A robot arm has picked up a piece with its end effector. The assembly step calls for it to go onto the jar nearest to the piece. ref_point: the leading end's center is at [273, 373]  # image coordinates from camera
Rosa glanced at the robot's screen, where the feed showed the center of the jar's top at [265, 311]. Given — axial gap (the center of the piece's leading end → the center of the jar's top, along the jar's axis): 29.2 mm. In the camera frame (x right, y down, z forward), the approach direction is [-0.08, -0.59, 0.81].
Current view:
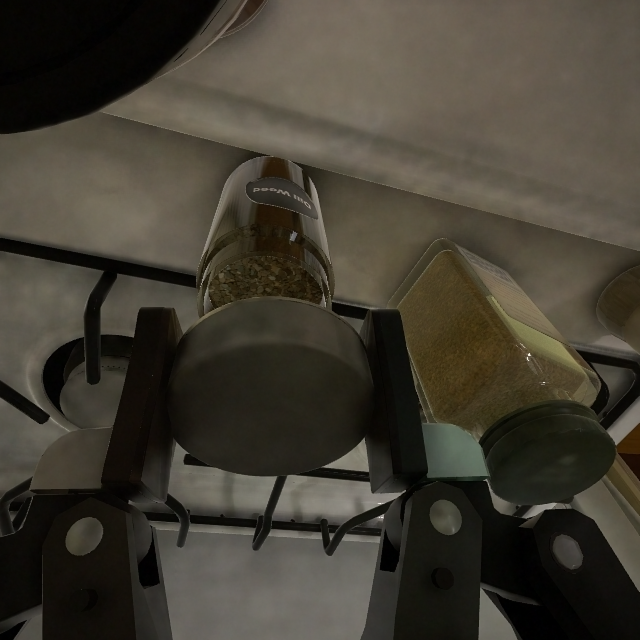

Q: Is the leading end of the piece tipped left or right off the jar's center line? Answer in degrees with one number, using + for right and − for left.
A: -1

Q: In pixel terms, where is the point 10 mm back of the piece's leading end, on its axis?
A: [272, 406]

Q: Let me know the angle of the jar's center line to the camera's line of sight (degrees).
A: 35

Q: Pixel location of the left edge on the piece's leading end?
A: [173, 372]

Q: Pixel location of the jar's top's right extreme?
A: [332, 313]

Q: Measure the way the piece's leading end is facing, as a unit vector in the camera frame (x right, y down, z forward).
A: [-0.08, -0.62, 0.78]

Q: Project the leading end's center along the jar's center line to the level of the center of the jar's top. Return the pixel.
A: [274, 304]

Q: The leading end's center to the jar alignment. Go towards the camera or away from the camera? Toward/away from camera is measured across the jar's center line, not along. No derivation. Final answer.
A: away

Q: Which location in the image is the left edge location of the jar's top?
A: [196, 308]

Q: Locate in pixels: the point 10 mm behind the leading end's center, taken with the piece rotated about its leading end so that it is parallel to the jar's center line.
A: [272, 405]

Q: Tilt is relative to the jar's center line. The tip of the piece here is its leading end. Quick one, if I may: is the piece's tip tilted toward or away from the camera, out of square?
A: Toward
